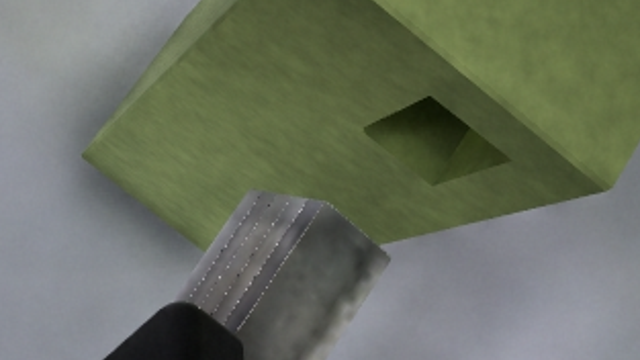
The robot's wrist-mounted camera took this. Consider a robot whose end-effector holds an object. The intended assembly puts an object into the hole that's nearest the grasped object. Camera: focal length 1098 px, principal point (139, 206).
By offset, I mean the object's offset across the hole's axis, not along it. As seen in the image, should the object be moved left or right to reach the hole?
Right
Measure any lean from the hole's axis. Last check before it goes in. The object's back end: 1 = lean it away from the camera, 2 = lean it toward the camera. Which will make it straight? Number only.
2
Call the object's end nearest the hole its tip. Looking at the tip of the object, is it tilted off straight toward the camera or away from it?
Toward
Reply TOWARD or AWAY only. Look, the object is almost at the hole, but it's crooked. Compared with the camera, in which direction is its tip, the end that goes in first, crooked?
TOWARD
